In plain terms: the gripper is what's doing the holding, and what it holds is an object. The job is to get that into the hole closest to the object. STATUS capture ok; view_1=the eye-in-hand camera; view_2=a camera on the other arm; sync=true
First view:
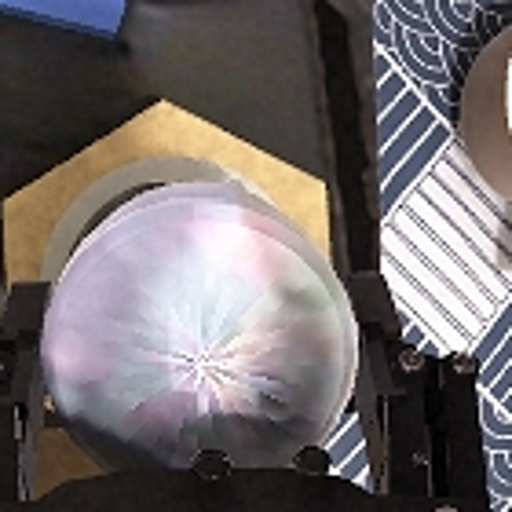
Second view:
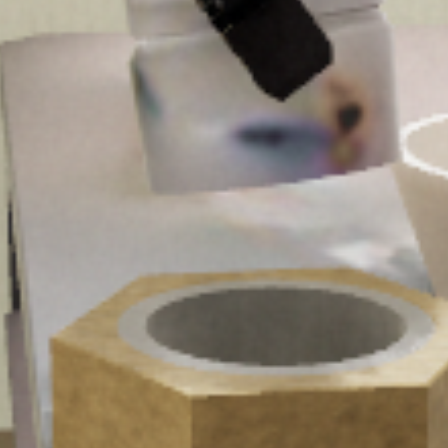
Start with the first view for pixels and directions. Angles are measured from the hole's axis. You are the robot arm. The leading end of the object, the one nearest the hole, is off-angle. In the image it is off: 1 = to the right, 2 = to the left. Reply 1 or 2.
1
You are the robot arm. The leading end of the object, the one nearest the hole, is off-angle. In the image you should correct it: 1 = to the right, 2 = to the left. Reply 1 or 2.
2
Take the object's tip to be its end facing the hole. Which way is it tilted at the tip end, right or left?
right
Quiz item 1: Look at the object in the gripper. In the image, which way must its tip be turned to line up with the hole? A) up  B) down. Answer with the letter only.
B
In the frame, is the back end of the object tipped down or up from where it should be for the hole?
down
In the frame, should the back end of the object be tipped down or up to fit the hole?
up
